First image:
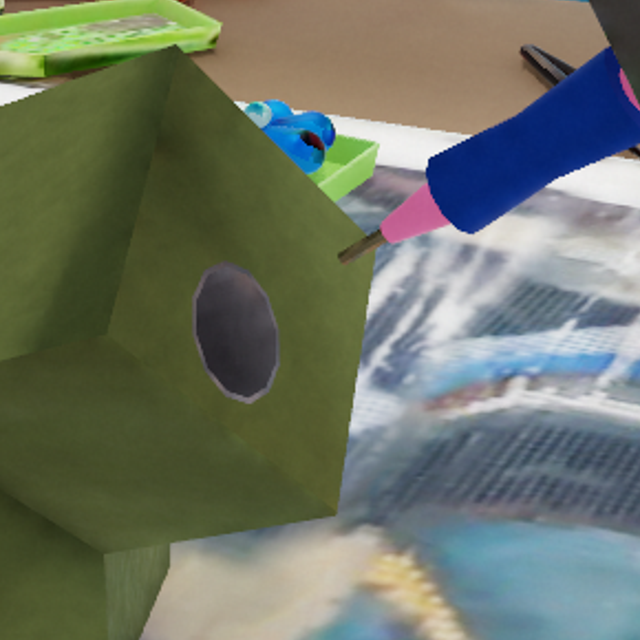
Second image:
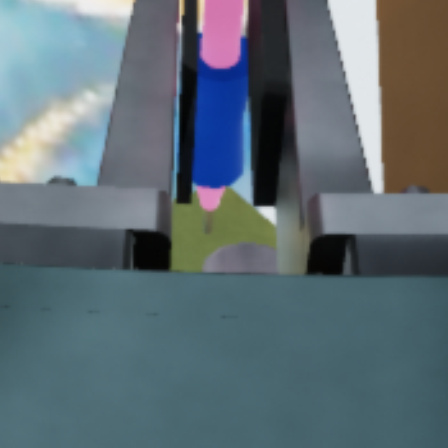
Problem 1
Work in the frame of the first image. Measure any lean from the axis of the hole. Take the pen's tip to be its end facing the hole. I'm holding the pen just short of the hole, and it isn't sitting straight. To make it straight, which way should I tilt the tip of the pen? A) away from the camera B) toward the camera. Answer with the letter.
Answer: B
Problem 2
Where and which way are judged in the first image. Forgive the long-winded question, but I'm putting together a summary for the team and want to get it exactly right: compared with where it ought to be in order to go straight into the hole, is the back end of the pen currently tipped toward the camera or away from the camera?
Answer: Toward
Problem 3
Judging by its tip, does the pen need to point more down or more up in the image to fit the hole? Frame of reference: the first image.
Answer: up
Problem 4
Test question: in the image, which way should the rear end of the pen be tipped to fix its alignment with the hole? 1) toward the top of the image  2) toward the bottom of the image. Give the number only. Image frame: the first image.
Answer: 2
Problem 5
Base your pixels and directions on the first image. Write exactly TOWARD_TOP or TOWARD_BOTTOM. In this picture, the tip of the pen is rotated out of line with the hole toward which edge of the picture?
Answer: TOWARD_BOTTOM
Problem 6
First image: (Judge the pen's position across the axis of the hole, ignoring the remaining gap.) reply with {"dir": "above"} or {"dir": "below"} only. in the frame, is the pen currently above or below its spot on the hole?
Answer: {"dir": "above"}
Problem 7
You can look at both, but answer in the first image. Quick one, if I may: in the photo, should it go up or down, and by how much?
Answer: Down, 5.9 mm
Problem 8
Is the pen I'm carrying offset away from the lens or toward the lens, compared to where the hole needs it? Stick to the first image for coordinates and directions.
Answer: It's offset away from the lens.
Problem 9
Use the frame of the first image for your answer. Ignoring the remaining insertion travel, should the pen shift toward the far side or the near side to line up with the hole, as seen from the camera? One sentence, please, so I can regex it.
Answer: It should shift toward the near side.
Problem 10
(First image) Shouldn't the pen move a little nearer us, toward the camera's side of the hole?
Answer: Yes
